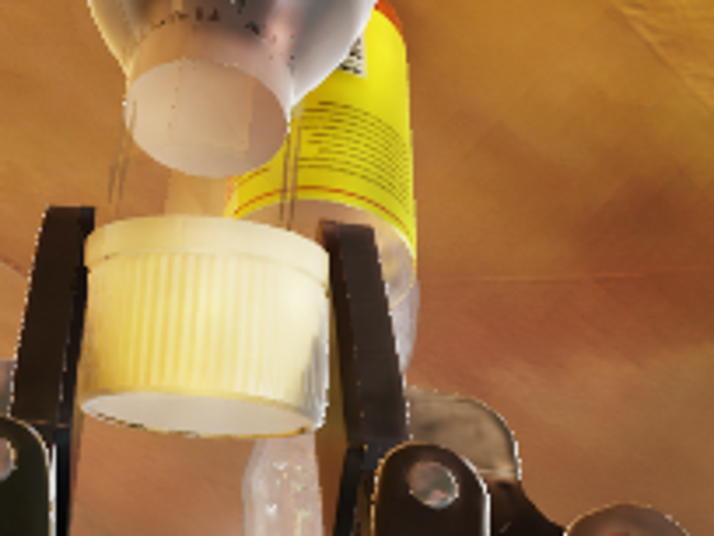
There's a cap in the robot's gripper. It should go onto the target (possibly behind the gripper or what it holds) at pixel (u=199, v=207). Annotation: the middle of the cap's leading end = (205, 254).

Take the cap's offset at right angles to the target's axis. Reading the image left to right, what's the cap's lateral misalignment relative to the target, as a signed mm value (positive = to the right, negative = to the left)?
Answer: +1.8 mm
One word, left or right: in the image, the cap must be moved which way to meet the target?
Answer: left
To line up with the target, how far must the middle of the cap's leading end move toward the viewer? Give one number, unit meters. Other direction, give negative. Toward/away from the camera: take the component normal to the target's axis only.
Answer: -0.0007
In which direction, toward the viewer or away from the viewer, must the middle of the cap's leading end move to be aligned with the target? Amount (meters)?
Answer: away, 0.0007 m
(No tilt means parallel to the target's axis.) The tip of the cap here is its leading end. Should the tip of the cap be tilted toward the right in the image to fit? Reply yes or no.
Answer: yes
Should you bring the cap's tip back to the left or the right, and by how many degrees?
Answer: The right, 5°
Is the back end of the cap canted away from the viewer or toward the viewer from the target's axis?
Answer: away
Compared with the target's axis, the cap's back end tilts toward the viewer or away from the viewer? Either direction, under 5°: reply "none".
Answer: away
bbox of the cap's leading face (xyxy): [85, 215, 328, 288]
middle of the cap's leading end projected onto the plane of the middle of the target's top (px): (212, 206)
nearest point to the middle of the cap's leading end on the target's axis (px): (192, 255)
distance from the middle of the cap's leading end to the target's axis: 0.0019 m
